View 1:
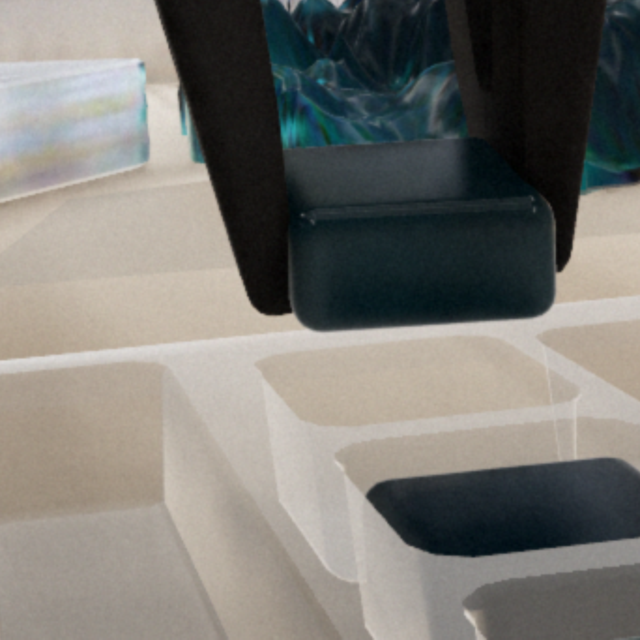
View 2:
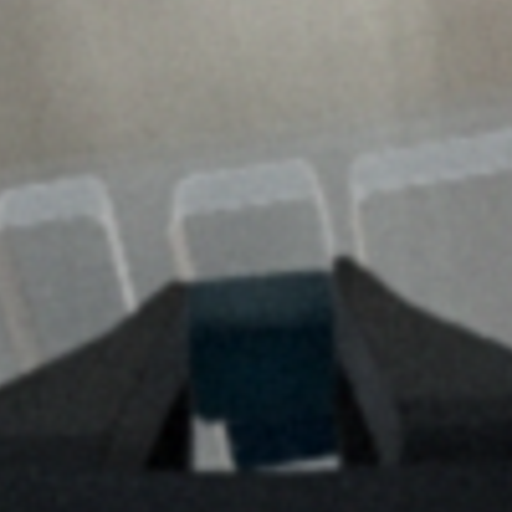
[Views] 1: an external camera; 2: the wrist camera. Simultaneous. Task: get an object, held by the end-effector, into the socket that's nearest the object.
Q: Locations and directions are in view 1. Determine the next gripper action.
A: Tilt the object's tail end 2.3° to the left and 8.4° away from the viewer, pivoting on its leading end. Roll it 5.8° anticlockwise, as seen from its tail end. Move the object 2.3 mm away from the viewer. Then push it straight in.

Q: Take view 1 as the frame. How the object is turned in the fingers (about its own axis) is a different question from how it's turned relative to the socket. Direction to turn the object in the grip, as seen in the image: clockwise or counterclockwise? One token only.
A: clockwise
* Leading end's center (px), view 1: [403, 287]
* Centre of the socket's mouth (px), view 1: [408, 376]
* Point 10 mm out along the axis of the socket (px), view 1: [399, 256]
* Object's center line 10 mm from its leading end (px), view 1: [398, 169]
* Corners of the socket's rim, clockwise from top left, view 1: [250, 357], [488, 332], [593, 398], [312, 429]
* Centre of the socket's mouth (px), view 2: [258, 275]
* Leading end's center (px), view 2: [260, 321]
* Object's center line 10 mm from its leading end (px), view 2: [266, 374]
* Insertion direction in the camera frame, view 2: [-0.11, -0.46, 0.88]
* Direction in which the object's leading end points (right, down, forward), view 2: [-0.12, -0.59, 0.80]
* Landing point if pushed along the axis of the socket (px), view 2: [257, 289]
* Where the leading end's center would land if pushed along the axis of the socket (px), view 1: [410, 384]
